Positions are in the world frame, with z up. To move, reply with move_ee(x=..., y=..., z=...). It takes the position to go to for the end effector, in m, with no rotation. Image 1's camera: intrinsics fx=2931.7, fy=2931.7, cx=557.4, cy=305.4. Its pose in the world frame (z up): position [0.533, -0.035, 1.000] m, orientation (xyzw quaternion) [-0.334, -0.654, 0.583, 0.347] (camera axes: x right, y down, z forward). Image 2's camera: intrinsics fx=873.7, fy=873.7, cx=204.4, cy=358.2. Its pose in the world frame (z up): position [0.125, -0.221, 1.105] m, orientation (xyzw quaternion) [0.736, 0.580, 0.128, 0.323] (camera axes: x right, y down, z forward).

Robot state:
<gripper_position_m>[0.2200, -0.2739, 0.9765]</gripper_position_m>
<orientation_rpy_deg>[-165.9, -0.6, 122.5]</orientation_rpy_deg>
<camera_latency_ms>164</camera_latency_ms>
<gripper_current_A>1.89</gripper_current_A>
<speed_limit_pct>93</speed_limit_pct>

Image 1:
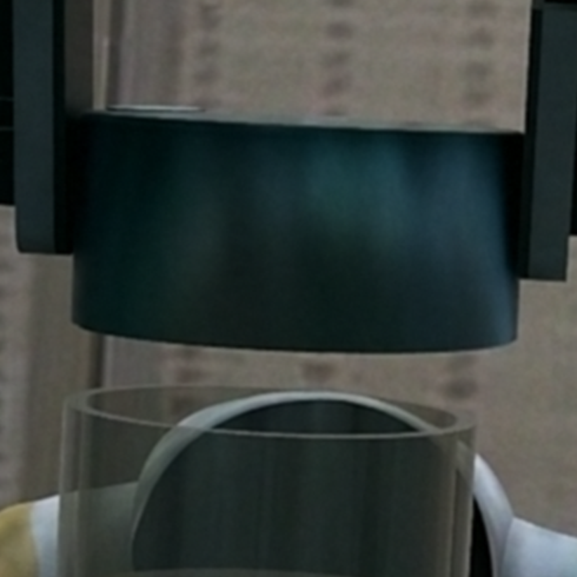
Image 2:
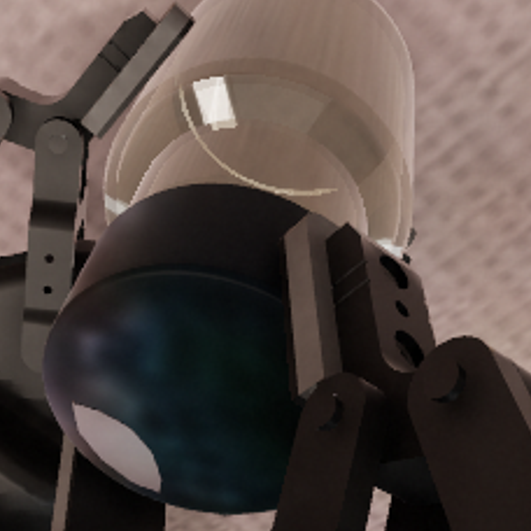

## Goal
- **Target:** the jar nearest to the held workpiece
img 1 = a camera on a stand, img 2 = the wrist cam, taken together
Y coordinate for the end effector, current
-0.2739
